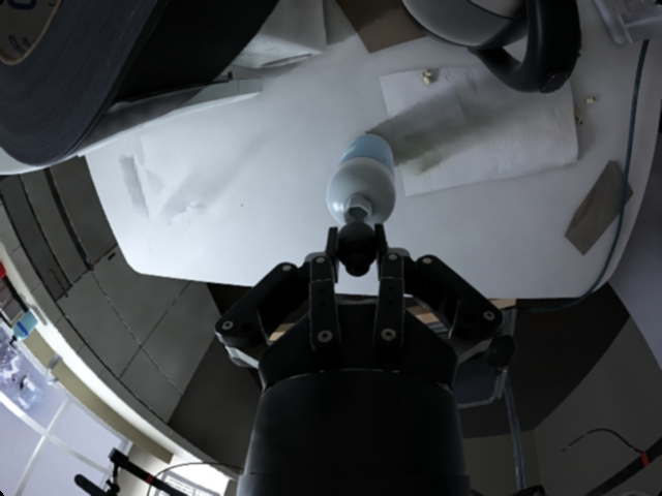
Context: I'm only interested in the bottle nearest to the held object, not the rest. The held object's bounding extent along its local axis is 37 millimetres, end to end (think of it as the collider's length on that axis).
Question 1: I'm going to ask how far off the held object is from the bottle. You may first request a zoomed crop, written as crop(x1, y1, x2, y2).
crop(310, 180, 420, 290)
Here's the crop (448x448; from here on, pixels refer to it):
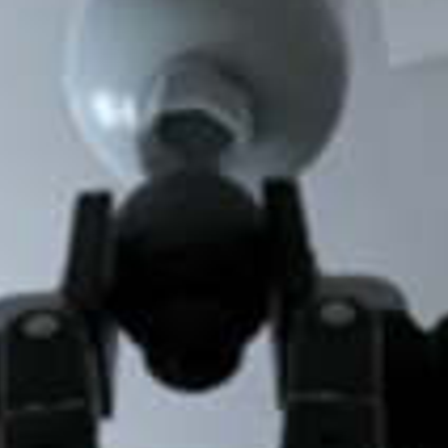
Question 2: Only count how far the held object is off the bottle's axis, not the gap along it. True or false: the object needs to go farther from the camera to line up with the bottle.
False
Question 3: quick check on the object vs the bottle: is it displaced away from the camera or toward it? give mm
away from the camera, 4 mm
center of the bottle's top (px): (190, 151)
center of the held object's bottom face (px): (190, 233)
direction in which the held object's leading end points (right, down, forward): [0.06, -0.56, 0.83]
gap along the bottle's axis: 23 mm
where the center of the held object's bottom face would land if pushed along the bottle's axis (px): (201, 172)
